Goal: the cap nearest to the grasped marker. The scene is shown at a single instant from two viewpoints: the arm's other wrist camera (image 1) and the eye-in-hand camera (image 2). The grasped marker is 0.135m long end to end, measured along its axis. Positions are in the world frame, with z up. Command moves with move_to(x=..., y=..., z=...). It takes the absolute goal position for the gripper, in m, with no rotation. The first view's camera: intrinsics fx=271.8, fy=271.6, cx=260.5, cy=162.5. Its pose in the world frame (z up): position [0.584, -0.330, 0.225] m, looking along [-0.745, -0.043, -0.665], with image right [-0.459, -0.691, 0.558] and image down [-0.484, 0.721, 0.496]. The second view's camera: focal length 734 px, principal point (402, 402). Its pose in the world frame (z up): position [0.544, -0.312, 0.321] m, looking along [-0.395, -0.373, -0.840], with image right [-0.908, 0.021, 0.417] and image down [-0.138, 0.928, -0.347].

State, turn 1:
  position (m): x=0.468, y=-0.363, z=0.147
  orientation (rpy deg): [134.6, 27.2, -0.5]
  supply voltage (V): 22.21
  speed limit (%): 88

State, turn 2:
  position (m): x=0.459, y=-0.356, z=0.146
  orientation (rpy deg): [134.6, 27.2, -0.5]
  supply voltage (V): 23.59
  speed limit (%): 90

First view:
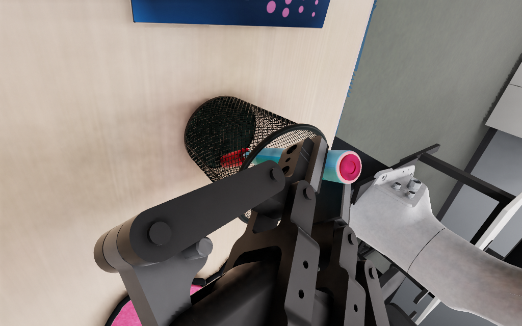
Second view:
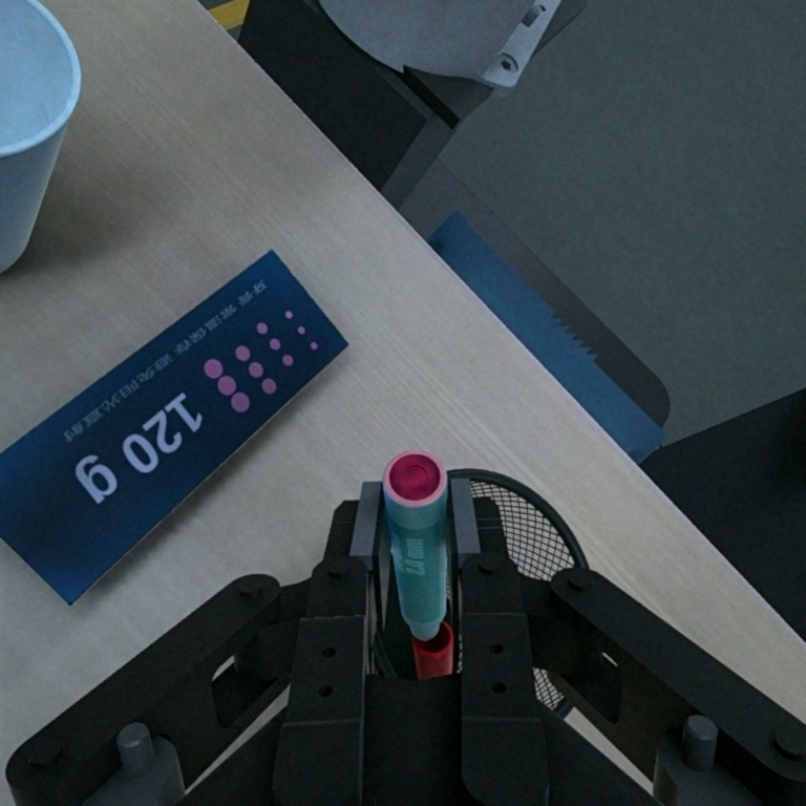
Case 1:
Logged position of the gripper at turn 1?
x=0.468, y=-0.363, z=0.147

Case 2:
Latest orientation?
[134.6, 27.2, -0.5]

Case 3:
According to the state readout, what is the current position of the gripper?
x=0.459, y=-0.356, z=0.146
